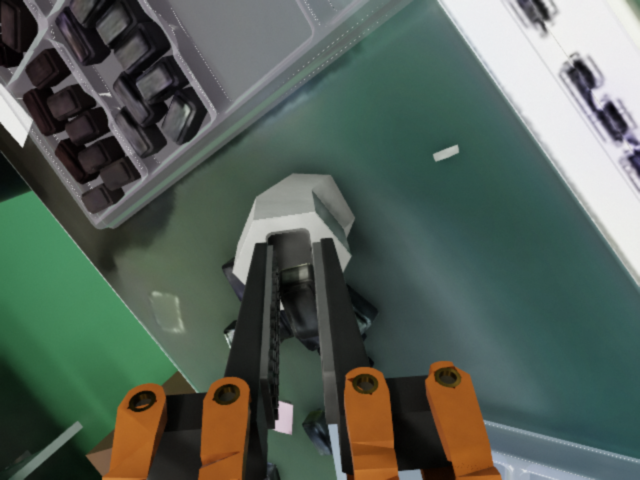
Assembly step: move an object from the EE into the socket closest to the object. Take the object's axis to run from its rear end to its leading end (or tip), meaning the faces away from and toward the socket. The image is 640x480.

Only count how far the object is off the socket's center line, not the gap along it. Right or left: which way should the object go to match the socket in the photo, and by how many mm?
Left, 4 mm

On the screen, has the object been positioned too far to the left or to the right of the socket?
It has been positioned too far to the right.

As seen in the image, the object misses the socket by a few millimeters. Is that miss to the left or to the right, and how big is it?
To the right, 4 mm

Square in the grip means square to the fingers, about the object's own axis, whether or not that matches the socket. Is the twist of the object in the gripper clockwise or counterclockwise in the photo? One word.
counterclockwise

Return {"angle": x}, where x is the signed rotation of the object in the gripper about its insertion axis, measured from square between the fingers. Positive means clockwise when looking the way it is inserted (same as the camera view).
{"angle": -12}

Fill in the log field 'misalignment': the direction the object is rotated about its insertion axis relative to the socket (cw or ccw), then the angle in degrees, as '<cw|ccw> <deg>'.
ccw 8

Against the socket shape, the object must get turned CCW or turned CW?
CW

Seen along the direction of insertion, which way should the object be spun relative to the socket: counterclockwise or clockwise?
It should be spun clockwise.

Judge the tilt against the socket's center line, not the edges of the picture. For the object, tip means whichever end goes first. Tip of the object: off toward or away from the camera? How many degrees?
Toward, 7°

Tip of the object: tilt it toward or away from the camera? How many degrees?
Away, 7°

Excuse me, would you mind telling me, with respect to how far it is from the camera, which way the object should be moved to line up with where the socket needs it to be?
Nearer the camera
